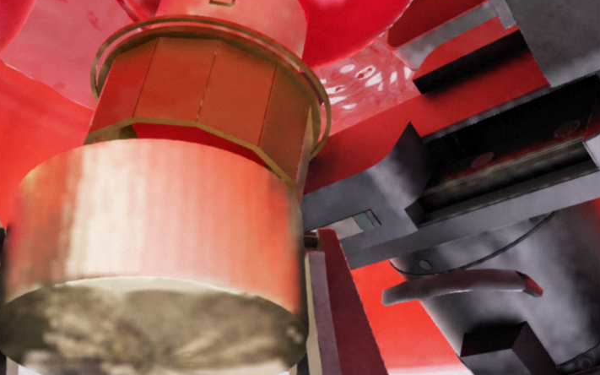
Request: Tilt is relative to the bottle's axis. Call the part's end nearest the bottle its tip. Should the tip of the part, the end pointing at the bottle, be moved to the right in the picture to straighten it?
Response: Yes
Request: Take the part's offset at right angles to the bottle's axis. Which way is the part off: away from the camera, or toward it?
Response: toward
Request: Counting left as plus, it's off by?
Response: 3.3 mm
